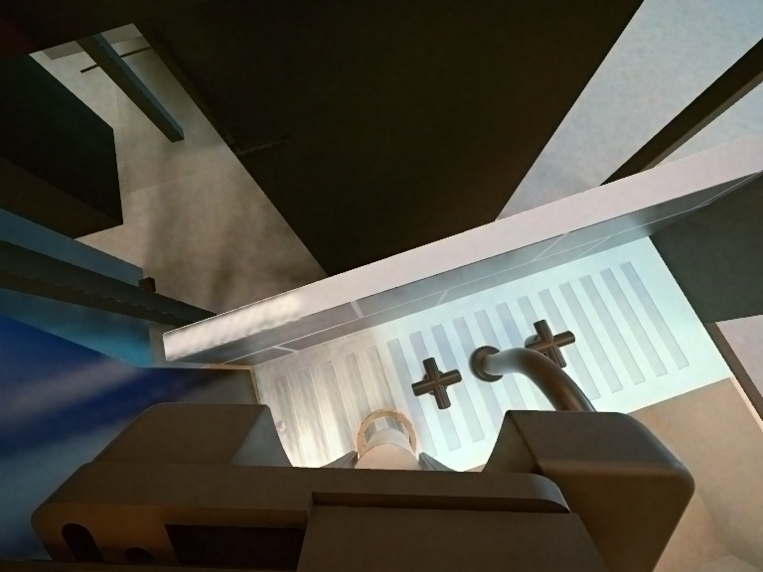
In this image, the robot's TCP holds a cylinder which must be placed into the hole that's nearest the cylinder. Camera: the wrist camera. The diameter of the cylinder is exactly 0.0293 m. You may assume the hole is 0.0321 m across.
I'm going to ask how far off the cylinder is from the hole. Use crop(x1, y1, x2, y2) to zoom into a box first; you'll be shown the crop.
crop(320, 370, 450, 500)
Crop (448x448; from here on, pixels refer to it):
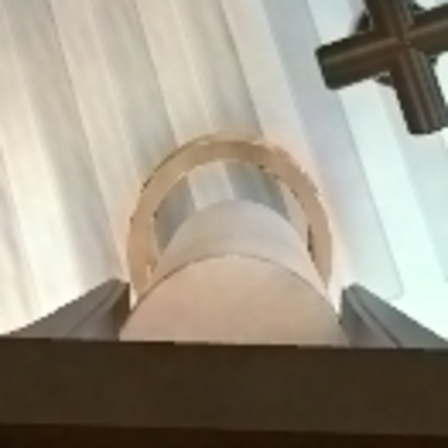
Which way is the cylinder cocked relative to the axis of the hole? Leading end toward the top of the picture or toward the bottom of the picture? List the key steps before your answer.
Leading end at (236, 284)
50 mm back along its center line: (235, 334)
If it were straight, that would be at (233, 368)
The difference has a component of 33.6 px toward the top of the picture
At about 7.78 px/mm, that's 33.6 / 7.78 = 4.3 mm
Its tail end leans asin(4.3 / 50) = 5° that way, so its leading end points toward the bottom of the picture
Answer: Down
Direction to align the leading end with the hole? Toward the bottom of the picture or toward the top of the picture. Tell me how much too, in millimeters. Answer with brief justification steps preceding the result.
Leading end at (236, 284), hole at (229, 250)
Gap along the axis ≈ 6.0 mm
Pushed straight in, it lands at (237, 277)
Its miss has a component of 27.0 px toward the bottom of the picture
Scale that way ≈ 5.68 px/mm
Offset = 27.0 / 5.68 = 4.8 mm
Answer: Up, 4.8 mm
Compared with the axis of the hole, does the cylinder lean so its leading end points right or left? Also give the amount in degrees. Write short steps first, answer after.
Leading end at (236, 284)
50 mm back along its center line: (235, 334)
If it were straight, that would be at (233, 368)
The difference has a component of 2.1 px right
At about 6.88 px/mm, that's 2.1 / 6.88 = 0.3 mm
Its tail end leans asin(0.3 / 50) = 0° that way
Answer: 0°
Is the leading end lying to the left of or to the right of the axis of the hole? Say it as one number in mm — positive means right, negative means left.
1.4
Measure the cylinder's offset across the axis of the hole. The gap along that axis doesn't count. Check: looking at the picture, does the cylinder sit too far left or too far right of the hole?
Too far right
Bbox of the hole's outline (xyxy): [147, 160, 312, 342]
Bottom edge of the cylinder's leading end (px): (237, 374)
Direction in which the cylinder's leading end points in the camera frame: [0.02, 0.35, 0.94]
